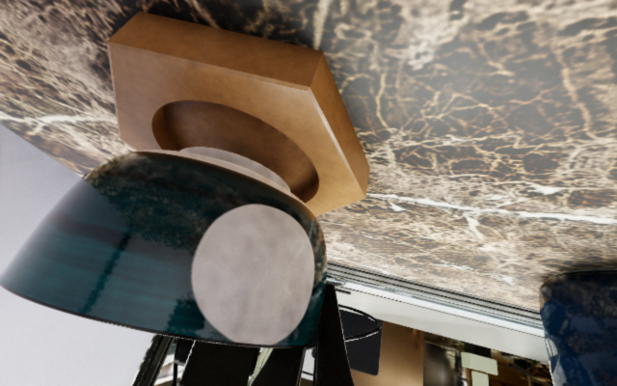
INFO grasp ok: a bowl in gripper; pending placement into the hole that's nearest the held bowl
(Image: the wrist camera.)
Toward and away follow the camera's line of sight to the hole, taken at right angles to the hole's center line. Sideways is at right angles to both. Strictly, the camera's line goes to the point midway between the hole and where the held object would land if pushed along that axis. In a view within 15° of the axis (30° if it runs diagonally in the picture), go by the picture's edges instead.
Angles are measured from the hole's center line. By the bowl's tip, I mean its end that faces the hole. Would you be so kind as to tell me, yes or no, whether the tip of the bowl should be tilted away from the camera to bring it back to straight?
Yes
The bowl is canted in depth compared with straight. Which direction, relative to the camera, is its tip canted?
Toward the camera
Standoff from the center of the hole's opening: 3.9 mm
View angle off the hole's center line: 62°
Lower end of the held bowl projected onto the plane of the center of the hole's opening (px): (239, 172)
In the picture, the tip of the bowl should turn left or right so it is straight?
right
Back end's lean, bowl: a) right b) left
a
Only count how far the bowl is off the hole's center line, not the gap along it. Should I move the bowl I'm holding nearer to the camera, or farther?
I should move it nearer.
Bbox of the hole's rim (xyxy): [151, 100, 318, 207]
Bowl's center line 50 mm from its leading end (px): (199, 277)
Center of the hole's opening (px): (238, 167)
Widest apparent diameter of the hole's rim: 179 px
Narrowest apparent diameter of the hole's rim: 83 px
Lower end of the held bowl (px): (236, 178)
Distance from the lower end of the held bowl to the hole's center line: 4.9 mm
